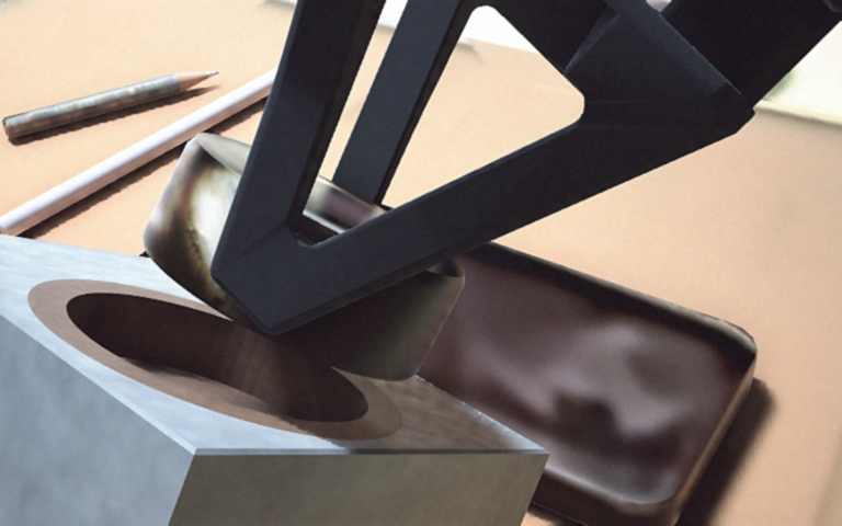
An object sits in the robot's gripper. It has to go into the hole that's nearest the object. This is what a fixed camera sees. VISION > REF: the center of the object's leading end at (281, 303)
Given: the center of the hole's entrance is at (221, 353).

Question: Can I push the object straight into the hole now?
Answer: Not yet. Tilt the object's tail end 7° left, pivoting on its leading end. Shift the object 7 mm left and 4 mm toward the camera. Then slide it straight in.
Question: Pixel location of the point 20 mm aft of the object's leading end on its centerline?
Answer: (333, 203)
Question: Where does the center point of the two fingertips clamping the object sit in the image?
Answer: (289, 288)
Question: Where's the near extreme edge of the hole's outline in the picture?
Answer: (203, 394)
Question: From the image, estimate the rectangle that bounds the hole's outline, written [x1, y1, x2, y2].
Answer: [67, 292, 367, 422]
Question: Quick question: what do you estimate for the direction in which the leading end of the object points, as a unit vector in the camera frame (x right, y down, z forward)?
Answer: [-0.47, 0.87, 0.15]
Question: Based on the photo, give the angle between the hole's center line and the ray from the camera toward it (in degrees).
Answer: 76°
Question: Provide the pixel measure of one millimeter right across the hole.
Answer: 5.8
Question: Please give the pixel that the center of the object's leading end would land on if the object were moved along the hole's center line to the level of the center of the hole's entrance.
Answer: (259, 361)
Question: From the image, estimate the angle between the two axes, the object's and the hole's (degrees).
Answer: 7°
